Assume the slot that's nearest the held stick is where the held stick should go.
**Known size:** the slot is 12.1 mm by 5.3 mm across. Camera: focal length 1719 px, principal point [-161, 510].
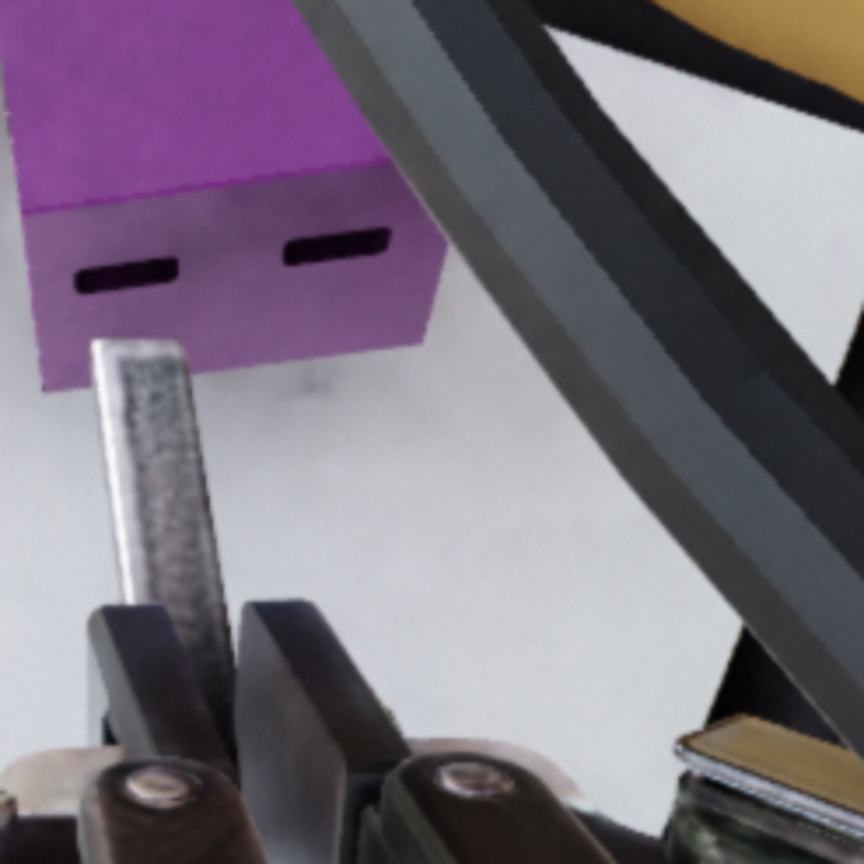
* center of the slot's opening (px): [126, 275]
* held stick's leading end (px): [135, 344]
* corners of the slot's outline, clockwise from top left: [73, 270], [178, 255], [178, 281], [75, 295]
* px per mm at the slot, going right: 8.7
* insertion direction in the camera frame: [-0.05, -0.89, 0.46]
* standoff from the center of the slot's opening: 10.7 mm
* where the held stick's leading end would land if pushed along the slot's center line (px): [123, 266]
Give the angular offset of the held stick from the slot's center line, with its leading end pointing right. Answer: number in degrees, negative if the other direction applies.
1
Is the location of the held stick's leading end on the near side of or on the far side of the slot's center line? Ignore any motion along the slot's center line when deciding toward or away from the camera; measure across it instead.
near side
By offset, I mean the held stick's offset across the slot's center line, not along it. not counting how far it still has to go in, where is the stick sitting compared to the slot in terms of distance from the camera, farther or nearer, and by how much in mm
nearer, 2.1 mm
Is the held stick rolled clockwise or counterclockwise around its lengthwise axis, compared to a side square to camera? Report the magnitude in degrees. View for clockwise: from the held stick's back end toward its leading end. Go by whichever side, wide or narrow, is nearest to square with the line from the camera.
clockwise, 16°
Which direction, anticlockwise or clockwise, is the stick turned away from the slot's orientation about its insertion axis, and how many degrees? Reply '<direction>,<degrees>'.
clockwise,13
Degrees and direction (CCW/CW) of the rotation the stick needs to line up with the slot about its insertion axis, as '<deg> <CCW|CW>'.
13 CCW
